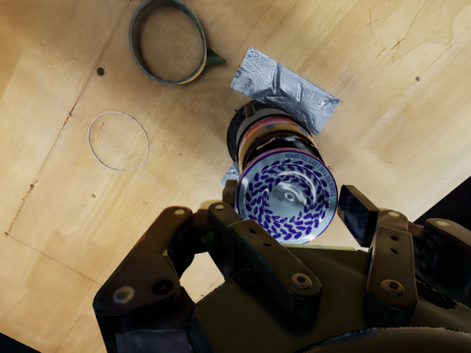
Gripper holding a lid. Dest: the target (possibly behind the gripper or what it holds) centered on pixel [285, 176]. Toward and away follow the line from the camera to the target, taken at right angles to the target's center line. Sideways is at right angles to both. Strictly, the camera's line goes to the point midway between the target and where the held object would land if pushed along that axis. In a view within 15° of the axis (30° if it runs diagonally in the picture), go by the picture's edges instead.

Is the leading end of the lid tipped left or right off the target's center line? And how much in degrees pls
4.4 deg left
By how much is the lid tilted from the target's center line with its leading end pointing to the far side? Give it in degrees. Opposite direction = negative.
8.4
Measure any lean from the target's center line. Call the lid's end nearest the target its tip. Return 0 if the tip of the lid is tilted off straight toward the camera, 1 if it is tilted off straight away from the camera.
1
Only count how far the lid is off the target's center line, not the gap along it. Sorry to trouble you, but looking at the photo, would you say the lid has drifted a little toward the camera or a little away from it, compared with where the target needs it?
away
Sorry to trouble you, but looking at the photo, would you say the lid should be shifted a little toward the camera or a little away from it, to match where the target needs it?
toward
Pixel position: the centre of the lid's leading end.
(284,196)
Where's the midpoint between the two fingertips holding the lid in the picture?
(285,191)
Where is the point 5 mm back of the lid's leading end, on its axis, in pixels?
(286,198)
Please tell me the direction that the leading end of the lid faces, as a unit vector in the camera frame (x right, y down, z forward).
[0.02, -0.18, 0.98]
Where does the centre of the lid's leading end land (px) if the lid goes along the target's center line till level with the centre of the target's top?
(279,183)
